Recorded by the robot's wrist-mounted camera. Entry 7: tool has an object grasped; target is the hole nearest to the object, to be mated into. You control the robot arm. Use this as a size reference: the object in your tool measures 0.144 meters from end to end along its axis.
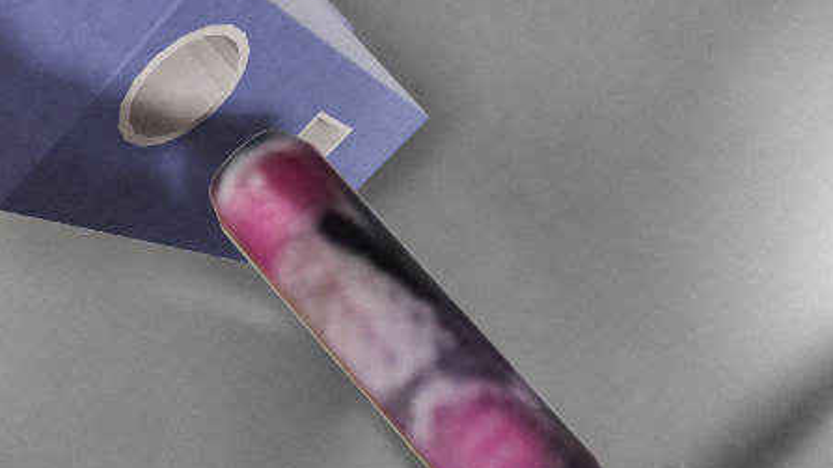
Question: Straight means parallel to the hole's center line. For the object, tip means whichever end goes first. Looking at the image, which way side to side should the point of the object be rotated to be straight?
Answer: Right
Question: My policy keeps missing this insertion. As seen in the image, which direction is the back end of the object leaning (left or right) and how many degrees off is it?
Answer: Right, 2 degrees
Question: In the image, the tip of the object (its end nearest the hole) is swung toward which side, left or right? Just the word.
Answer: left
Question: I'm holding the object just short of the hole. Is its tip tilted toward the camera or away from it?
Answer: Toward the camera.
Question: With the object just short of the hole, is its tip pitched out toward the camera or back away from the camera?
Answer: Out toward the camera
